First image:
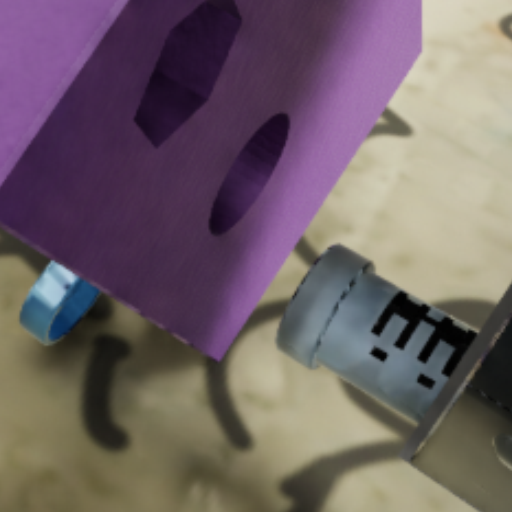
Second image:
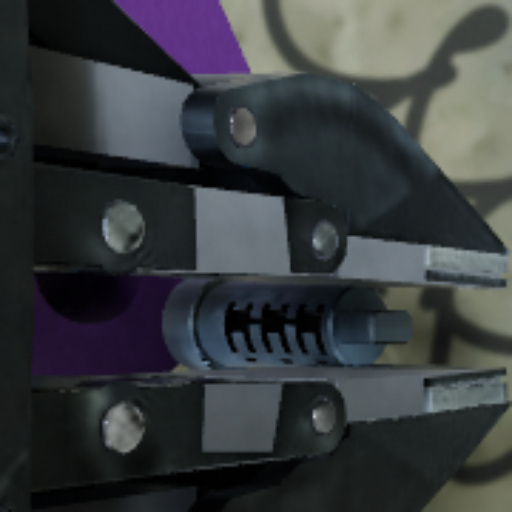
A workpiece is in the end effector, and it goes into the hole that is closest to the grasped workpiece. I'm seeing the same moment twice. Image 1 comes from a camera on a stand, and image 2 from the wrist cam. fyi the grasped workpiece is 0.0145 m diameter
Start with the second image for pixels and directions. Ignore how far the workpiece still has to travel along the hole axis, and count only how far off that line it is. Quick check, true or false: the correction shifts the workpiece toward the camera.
True
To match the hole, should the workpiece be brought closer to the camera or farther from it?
Closer
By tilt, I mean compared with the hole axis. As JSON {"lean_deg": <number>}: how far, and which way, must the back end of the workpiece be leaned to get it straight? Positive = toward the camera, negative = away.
{"lean_deg": -2}
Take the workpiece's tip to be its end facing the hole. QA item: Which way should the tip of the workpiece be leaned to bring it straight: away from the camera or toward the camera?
The tip should be leaned 2° toward the camera.
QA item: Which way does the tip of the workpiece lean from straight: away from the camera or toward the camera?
The tip leans 2° away from the camera.
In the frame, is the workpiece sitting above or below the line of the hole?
Below
